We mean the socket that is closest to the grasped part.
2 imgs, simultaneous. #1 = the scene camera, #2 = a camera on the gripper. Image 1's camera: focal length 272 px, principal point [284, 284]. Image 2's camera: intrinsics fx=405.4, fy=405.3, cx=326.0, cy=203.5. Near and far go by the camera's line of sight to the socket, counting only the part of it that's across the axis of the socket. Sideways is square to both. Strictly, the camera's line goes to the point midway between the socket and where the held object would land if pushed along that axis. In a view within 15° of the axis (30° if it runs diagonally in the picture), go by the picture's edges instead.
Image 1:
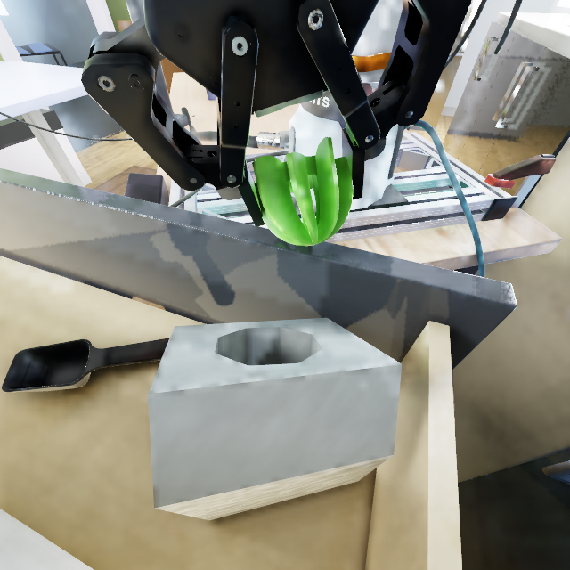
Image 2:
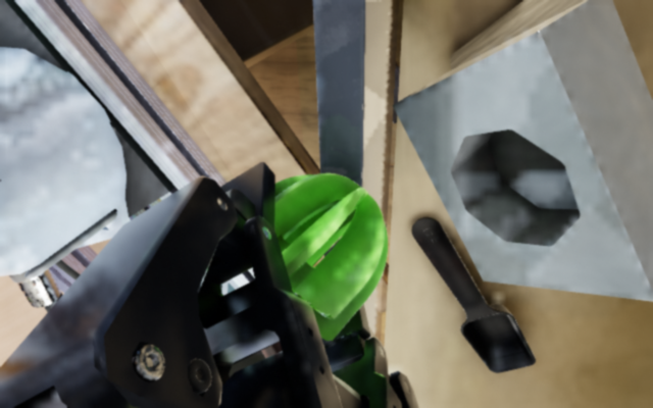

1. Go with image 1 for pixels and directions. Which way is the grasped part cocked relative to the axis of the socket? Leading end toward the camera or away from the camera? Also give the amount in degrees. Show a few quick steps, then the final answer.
If it were straight, the grasped part would be seen about 90° from end-on
It's seen about 95° from end-on
Its tail end leans 95 - 90 = 5° away from the camera, so its leading end points toward the camera
Answer: toward, 5 deg

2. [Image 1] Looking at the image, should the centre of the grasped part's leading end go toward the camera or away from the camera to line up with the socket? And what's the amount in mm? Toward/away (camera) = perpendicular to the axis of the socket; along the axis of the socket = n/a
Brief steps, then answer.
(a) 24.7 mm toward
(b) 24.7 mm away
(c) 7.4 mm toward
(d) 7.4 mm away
Image 1: leading end at [314, 244], socket at [268, 342]
Image 2: leading end at [366, 194], socket at [507, 190]
Let g be the gap along the axis, d the offset away from image 1's camera, and s the offset to the right in image 1
s ≈ 25.2 mm
In image 1 it looks 58.8 mm out along the axis: 0.94 g + 0.35 d - 0.03 s = 58.8
In image 2 it looks -35.2 mm across the axis (down is positive): -0.7 d - 0.71 s = -35.2
Solving: g = 54.2 mm, d = 24.7 mm
Answer: a

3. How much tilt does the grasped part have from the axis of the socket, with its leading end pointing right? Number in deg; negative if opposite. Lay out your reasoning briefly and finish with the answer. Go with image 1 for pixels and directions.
Leading end at [314, 244]
50 mm back along its center line: [297, 164]
If it were straight, that would be at [317, 158]
The difference has a component of 19.4 px left
At about 1.68 px/mm, that's 19.4 / 1.68 = 11.5 mm
Its tail end leans asin(11.5 / 50) = 13° that way, so its leading end points right
Answer: +13

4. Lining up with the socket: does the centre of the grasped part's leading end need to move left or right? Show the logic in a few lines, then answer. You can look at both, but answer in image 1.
Leading end at [314, 244], socket at [268, 342]
Gap along the axis ≈ 54.4 mm
Pushed straight in, it lands at [310, 330]
Its miss has a component of 42.0 px right
Scale that way ≈ 1.67 px/mm
Offset = 42.0 / 1.67 = 25.1 mm
Answer: left
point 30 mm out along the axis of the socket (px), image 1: [269, 289]
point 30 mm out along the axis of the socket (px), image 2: [465, 227]
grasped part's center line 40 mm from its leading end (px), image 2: [295, 263]
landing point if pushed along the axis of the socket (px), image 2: [450, 135]

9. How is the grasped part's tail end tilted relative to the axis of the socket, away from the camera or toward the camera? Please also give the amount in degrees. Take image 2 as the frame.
away, 13 deg

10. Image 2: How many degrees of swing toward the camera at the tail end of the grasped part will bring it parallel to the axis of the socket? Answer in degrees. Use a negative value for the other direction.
+13
